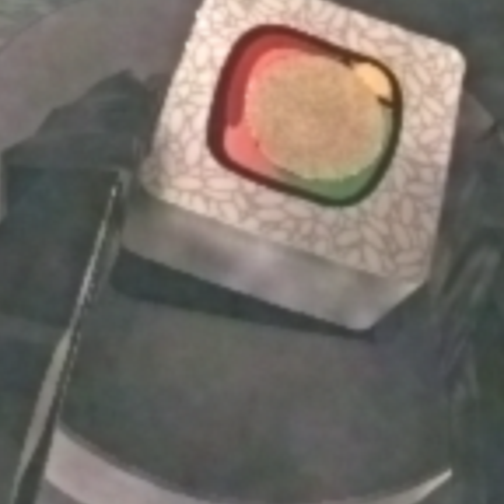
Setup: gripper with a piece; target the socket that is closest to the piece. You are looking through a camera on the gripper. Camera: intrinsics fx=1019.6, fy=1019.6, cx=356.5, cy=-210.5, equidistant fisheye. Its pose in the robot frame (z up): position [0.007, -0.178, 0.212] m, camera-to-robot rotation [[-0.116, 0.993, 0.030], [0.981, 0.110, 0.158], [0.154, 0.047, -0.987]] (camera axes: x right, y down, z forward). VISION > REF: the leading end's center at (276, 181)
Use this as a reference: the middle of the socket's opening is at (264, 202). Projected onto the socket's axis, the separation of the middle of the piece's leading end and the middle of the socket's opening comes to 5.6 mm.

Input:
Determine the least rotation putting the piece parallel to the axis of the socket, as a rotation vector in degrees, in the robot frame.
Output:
[-2, -11, 0]
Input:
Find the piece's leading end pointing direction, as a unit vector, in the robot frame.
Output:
[0.75, -0.12, -0.65]
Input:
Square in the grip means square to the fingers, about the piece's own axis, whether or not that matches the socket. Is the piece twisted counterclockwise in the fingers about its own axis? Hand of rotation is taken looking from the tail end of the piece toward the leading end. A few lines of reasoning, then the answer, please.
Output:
Across its leading end, its midline runs from (153, 135) to (396, 222)
Square in the fingers, that would run from (148, 151) to (399, 206)
So it's rolled about 8° clockwise
Final answer: no
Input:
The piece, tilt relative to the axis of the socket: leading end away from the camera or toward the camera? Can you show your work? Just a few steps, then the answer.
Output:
If it were straight, the piece would be seen about 38° from end-on
It's seen about 28° from end-on
Its tail end leans 38 - 28 = 10° toward the camera, so its leading end points away from the camera
Final answer: away
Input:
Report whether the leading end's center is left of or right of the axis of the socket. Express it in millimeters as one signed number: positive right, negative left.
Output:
0.2
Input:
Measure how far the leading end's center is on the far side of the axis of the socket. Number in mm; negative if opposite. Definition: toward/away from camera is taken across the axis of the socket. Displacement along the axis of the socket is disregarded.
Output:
0.3
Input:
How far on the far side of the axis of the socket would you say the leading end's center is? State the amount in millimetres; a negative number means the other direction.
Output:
0.3
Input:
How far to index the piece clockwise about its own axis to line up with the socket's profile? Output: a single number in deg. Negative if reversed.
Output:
-9
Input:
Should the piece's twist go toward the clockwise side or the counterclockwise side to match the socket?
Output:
counterclockwise
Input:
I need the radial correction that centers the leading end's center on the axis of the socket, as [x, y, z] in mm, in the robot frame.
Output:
[0.0, -0.3, 0.2]
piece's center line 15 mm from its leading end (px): (303, 137)
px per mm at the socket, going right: 6.7
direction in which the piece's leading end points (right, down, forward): [-0.30, 0.70, 0.65]
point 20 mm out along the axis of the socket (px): (300, 122)
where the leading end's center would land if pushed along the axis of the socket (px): (266, 202)
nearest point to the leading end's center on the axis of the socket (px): (274, 181)
